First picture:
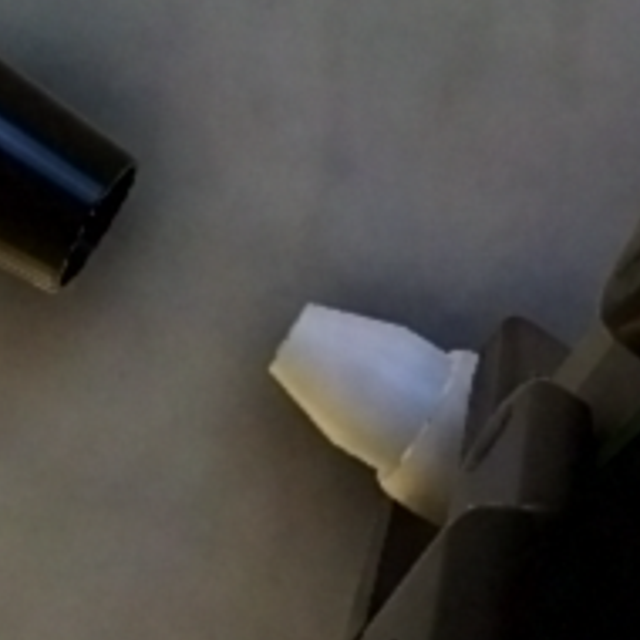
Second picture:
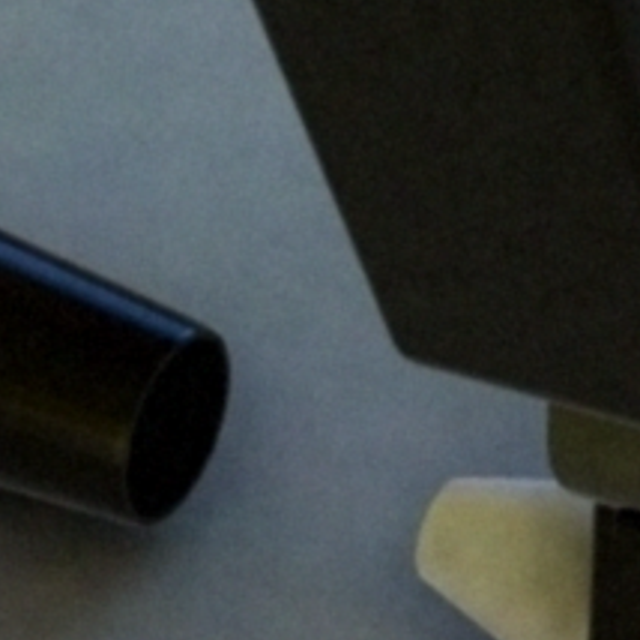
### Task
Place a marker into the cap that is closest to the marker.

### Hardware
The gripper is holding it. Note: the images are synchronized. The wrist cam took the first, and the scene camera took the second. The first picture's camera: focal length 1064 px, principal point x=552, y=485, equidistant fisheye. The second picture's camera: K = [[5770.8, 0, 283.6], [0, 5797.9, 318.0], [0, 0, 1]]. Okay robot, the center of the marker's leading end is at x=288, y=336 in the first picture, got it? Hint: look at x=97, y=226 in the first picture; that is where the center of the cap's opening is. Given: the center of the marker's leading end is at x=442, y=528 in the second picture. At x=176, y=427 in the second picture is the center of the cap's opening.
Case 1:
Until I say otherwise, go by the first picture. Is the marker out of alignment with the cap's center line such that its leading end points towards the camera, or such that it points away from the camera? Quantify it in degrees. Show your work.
If it were straight, the marker would be seen about 93° from end-on
It's seen about 93° from end-on
Its rear end leans 93 - 93 = 0°
Answer: 0 degrees
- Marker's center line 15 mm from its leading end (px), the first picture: x=407, y=408
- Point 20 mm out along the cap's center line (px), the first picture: x=257, y=324
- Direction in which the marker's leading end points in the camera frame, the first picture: [-0.81, -0.49, -0.33]
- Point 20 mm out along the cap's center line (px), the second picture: x=399, y=512
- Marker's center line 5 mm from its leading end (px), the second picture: x=499, y=550
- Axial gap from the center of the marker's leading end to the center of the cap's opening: 23.4 mm
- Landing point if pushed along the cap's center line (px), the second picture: x=180, y=429
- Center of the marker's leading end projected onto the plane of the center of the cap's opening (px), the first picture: x=101, y=220
